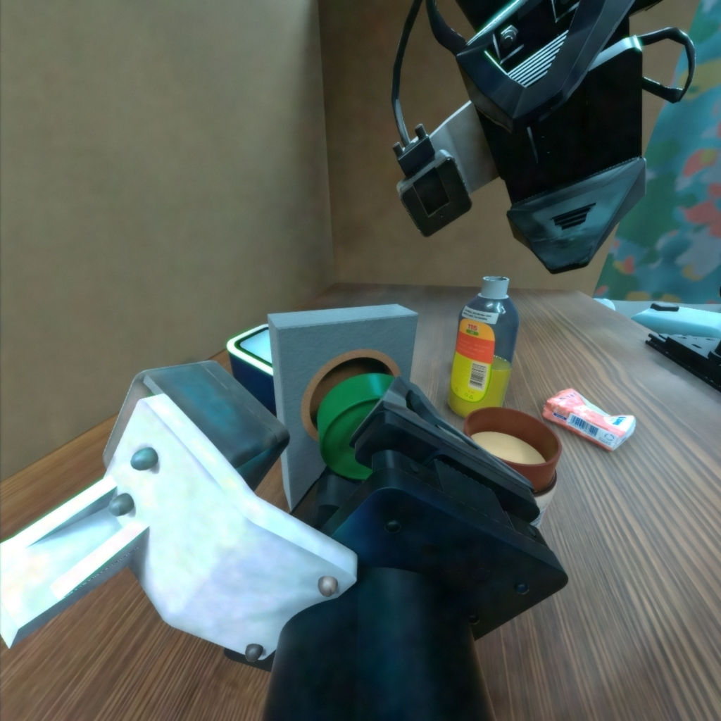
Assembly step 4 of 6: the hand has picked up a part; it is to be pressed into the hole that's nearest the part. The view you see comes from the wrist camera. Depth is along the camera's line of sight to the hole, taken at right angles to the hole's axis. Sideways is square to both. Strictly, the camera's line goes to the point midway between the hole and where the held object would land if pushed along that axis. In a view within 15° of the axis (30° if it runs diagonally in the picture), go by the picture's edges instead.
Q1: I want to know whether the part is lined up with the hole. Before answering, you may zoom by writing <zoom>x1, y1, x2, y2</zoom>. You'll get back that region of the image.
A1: <zoom>280, 310, 450, 480</zoom>
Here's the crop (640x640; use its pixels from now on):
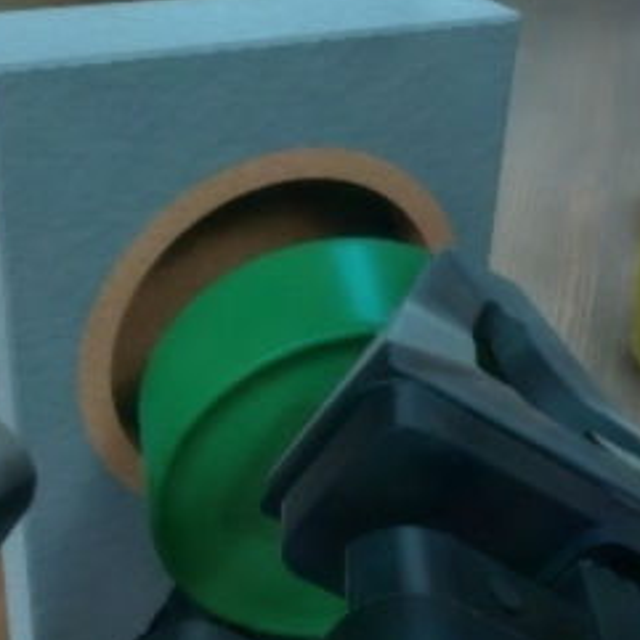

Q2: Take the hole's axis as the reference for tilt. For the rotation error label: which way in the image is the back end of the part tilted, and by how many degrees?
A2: Left, 15°

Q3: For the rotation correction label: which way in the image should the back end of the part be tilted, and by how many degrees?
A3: Right, 15°
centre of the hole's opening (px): (283, 341)
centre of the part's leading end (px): (330, 399)
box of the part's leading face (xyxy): [139, 237, 511, 536]
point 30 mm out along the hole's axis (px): (358, 431)
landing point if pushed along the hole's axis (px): (283, 342)
